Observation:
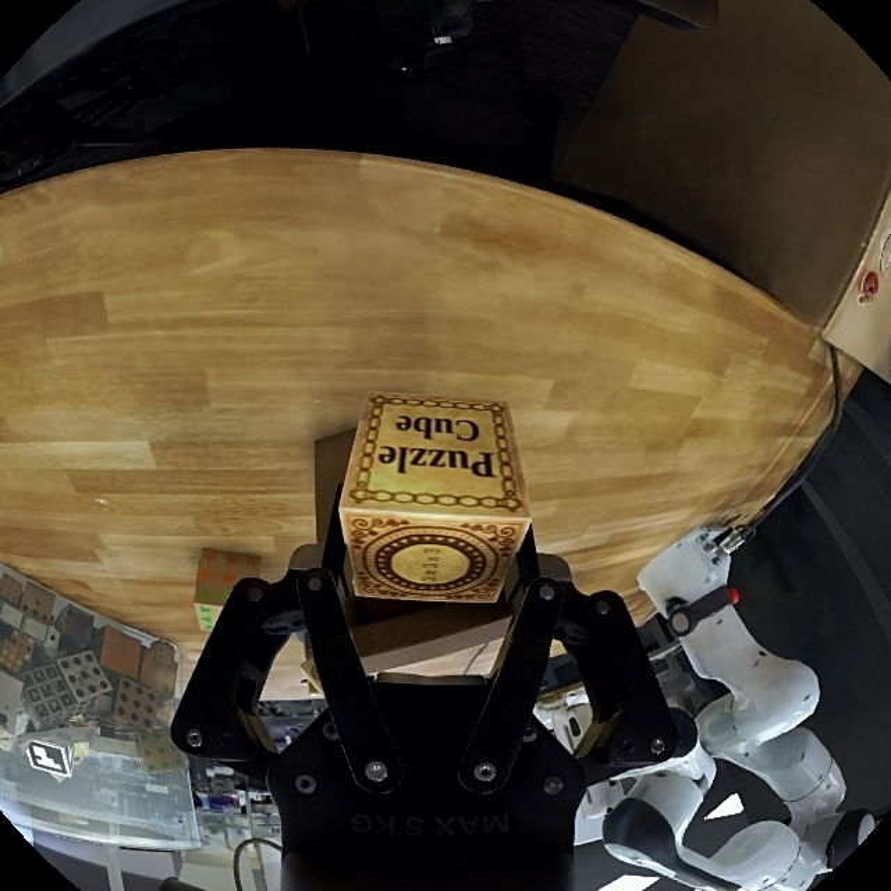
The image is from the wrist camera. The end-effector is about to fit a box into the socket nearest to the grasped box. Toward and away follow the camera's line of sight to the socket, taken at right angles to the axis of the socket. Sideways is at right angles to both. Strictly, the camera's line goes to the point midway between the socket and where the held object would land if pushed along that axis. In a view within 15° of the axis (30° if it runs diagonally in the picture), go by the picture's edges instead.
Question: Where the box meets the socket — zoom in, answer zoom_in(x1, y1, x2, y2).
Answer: zoom_in(270, 360, 640, 730)
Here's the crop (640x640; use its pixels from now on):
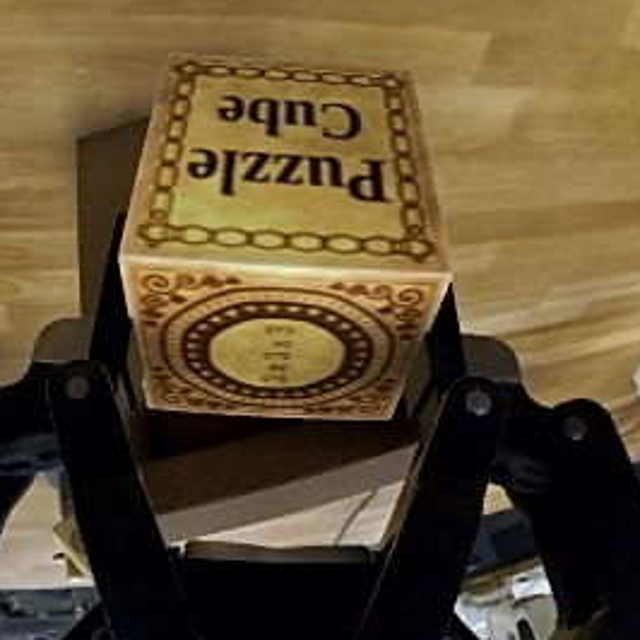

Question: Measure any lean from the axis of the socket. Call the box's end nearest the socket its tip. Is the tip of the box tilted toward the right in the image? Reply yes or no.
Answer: no
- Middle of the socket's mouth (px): (221, 336)
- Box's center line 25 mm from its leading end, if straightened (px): (249, 258)
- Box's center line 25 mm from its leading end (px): (278, 252)

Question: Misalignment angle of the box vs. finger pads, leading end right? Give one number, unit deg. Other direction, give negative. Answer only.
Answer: 0
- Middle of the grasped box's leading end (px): (272, 312)

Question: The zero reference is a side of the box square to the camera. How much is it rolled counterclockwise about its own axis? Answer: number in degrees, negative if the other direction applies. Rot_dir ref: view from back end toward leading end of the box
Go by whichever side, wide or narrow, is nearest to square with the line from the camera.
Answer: 3
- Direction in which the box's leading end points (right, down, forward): [-0.09, 0.74, 0.67]
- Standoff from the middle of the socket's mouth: 11.2 mm

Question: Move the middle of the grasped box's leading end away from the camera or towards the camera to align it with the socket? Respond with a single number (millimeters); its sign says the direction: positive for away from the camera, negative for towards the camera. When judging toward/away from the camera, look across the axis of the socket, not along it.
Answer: 7.5

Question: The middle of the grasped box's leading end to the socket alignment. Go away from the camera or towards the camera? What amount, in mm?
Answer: 7.5 mm away
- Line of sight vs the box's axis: 34 degrees

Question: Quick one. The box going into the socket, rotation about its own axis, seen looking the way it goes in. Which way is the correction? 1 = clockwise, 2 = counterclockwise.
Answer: 2

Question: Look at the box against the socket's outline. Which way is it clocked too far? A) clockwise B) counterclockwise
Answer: A
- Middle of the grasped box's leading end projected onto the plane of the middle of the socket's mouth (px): (281, 333)
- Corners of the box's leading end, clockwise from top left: (175, 219), (373, 231), (390, 420), (147, 408)
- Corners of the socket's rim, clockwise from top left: (113, 277), (298, 221), (357, 404), (133, 466)
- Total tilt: 16 degrees
